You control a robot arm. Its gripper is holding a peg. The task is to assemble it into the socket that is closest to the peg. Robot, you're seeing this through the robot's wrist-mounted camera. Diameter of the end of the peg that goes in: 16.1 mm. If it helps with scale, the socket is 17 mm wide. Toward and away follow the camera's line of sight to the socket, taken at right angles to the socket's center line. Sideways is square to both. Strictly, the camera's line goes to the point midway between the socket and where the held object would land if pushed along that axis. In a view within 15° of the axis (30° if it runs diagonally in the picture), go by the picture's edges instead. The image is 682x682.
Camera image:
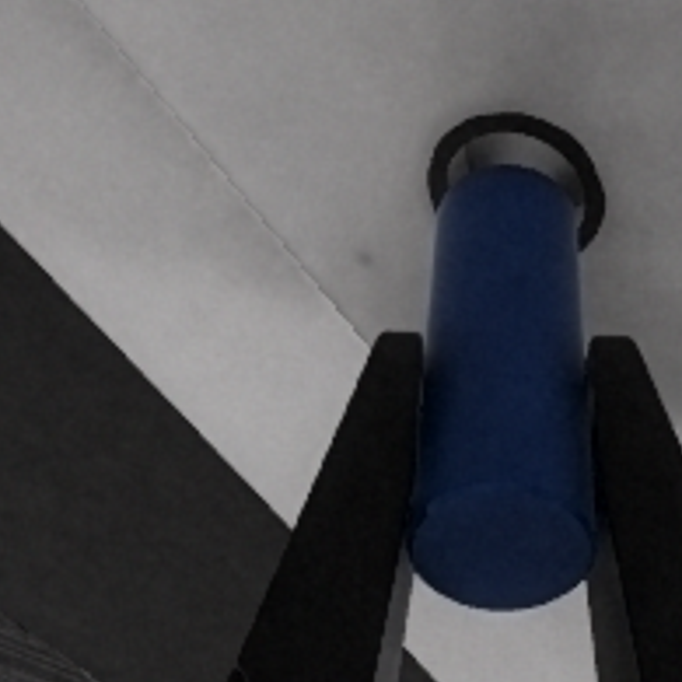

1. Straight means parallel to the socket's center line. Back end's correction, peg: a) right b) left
b

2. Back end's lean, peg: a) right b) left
a

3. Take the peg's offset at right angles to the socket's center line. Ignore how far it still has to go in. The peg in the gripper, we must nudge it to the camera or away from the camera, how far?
Away from the camera, 2.0 mm.

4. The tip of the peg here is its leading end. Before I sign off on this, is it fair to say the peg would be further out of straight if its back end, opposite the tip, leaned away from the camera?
No
